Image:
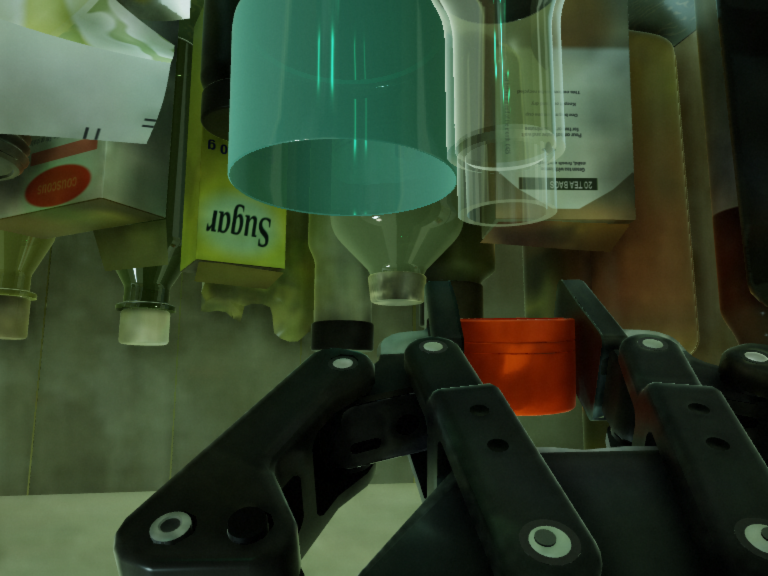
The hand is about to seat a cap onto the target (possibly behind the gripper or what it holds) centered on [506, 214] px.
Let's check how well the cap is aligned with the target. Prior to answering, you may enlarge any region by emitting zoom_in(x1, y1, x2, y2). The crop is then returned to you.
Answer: zoom_in(330, 110, 690, 470)
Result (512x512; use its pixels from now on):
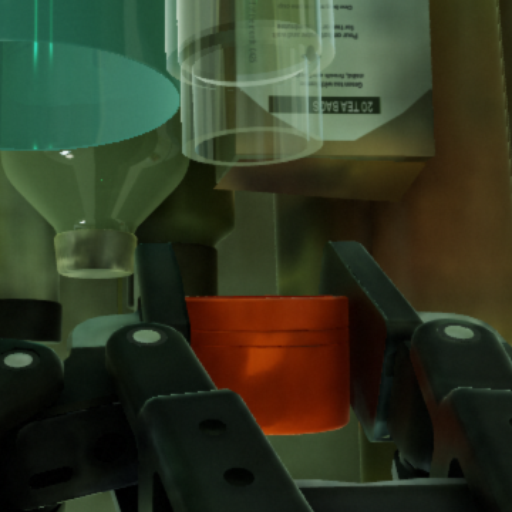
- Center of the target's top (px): (251, 147)
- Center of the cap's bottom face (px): (257, 296)
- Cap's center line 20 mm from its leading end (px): (259, 407)
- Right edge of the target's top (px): (323, 144)
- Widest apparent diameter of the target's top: 140 px
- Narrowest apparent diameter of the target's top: 38 px
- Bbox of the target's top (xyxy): [181, 126, 322, 165]
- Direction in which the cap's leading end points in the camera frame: [-0.01, -1.00, 0.04]
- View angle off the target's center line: 74.1°
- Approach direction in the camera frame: [0.00, -0.99, 0.16]
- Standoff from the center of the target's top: 28.2 mm
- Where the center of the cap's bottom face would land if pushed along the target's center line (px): (252, 147)
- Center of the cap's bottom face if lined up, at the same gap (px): (255, 297)
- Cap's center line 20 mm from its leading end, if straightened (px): (260, 408)
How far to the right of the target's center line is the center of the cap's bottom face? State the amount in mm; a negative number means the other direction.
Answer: 0.3
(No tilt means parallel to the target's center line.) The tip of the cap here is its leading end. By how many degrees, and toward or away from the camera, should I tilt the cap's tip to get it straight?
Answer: 7.1 degrees, away from the camera.
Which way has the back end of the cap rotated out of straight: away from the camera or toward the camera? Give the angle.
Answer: Away from the camera, 7.1°
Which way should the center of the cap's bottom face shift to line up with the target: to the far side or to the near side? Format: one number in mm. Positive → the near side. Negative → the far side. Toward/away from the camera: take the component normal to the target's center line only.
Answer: -0.3
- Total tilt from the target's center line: 7.1°
